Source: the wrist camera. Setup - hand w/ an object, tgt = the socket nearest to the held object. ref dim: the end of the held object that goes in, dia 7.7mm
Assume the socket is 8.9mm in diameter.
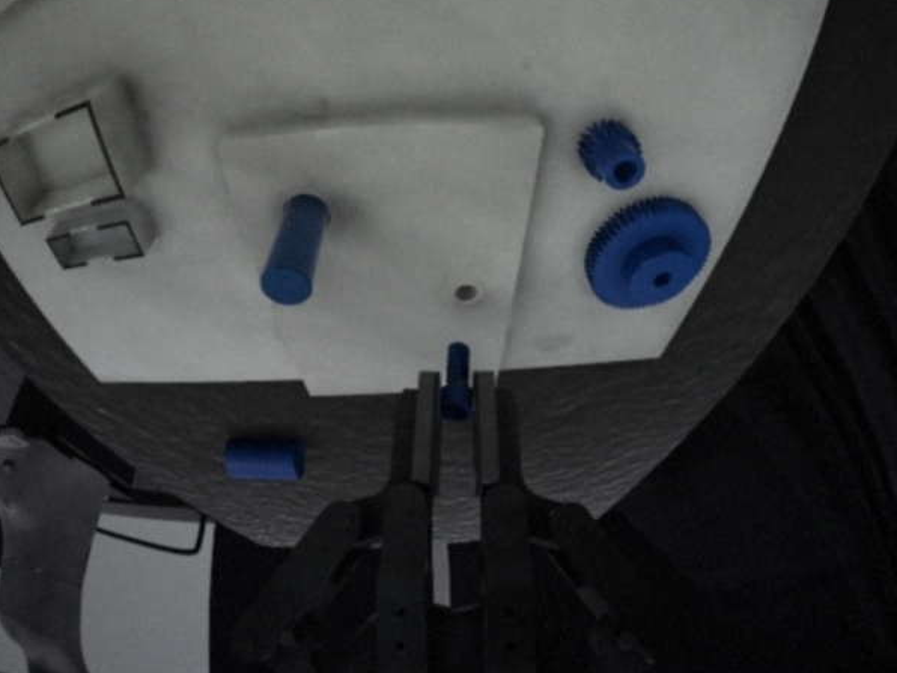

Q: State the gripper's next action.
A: Swing the object's back end 7 deg right, pivoting on its leading end. Shift the object 6 mm right and 3 mm away from the camera. Then guide it straight in.
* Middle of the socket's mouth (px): [466, 293]
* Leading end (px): [458, 348]
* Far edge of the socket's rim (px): [467, 300]
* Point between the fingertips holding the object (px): [456, 402]
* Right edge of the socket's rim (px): [477, 292]
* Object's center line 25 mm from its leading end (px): [456, 408]
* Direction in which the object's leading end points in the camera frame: [0.01, -0.75, 0.66]
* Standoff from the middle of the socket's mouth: 30 mm
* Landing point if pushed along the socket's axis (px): [451, 289]
